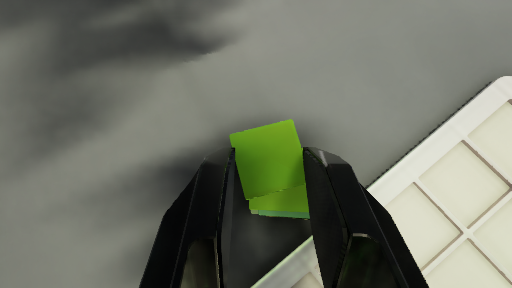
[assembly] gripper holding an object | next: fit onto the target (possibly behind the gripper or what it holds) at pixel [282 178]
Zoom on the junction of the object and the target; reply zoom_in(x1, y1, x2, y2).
zoom_in(210, 70, 380, 240)
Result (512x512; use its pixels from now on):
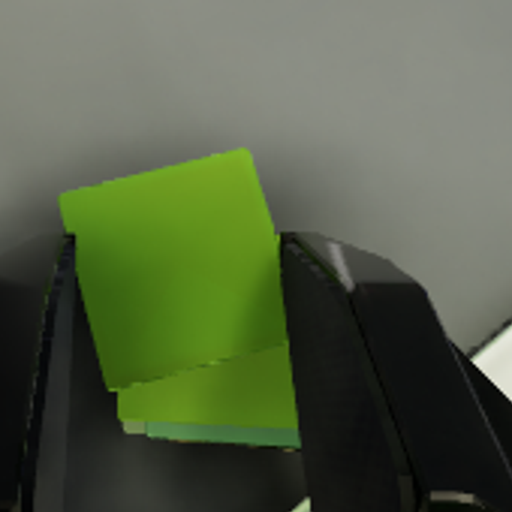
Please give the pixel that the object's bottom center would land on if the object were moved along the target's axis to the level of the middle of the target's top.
x=180, y=277
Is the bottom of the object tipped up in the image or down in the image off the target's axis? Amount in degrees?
Can't tell exactly from this view: somewhere between 25° up and 5° down. I'd look again from closer, or from another side.
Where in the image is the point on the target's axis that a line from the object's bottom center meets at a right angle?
x=217, y=320
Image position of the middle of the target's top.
x=216, y=326
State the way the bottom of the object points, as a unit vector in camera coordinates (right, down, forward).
[-0.03, 0.23, 0.97]
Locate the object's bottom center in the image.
x=178, y=269
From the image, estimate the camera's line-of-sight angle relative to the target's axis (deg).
7
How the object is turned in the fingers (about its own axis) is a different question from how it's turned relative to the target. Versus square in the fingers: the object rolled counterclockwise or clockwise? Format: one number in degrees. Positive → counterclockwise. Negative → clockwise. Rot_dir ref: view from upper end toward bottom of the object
+17
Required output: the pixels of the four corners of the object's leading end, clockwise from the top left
x=57, y=200, x=244, y=153, x=302, y=339, x=107, y=393
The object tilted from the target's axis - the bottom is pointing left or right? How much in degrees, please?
Hard to tell from this view: probably between 11° left and 19° right. A closer look or another angle would help.
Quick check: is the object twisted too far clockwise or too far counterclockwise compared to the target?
counterclockwise
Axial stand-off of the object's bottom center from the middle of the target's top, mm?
Can't tell exactly when looking along the axis: roughly 0 to 8 mm. A look from the side would settle it.
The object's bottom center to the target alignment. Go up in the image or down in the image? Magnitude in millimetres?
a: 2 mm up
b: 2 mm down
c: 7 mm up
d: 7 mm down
d
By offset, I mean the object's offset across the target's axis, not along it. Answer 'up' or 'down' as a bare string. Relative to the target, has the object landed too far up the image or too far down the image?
up
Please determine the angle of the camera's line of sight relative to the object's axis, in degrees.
11
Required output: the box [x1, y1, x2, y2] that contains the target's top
[115, 229, 315, 430]
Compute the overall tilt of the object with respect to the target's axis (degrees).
7
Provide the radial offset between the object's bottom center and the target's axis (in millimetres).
9
